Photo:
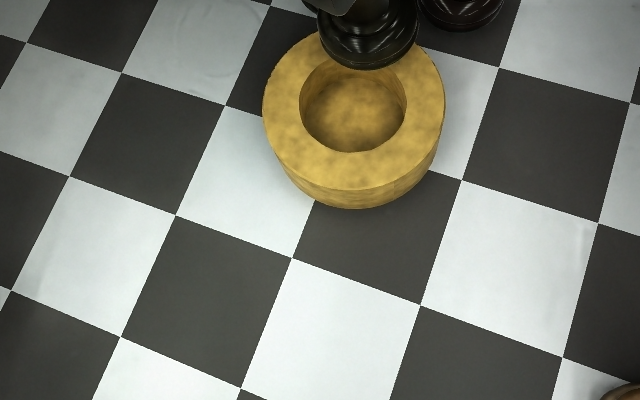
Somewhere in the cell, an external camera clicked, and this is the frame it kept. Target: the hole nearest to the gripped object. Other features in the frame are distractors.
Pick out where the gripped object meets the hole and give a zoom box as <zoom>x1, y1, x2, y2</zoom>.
<zoom>250, 0, 520, 270</zoom>
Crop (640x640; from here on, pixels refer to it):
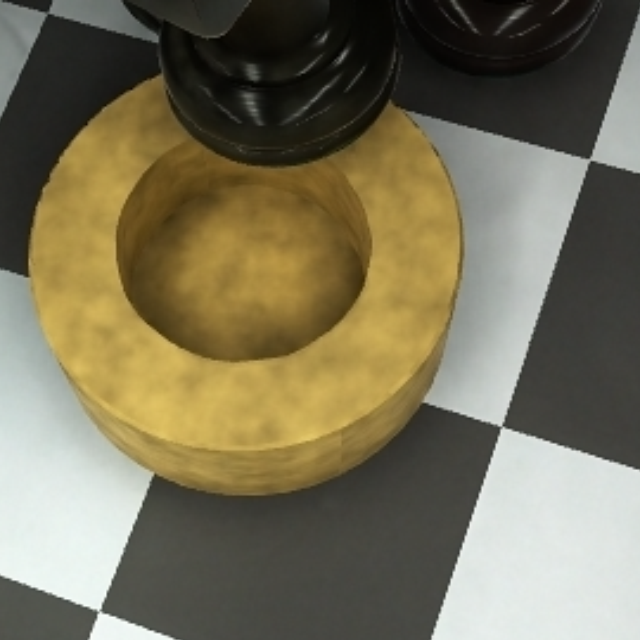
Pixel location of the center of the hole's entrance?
[242, 241]
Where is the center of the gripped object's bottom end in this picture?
[282, 68]
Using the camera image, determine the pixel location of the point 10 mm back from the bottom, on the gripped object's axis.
[271, 15]
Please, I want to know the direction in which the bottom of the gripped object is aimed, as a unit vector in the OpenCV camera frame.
[0.20, 0.33, 0.92]
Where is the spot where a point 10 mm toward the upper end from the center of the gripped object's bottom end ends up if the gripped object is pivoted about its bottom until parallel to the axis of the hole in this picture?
[279, 18]
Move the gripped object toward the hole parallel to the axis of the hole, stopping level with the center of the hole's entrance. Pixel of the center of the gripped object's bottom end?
[282, 78]
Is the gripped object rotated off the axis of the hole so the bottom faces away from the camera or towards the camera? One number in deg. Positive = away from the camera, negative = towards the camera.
-3.0
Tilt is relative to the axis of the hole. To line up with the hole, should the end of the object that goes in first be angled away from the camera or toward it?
away
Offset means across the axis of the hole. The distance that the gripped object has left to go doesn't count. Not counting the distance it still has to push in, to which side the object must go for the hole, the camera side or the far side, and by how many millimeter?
To the camera side, 21.4 mm.
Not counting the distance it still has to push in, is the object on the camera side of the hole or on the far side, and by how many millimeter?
On the far side, 21.4 mm.
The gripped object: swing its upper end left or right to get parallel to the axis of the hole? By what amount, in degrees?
4.9 degrees right
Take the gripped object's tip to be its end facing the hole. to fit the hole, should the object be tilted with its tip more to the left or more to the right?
left
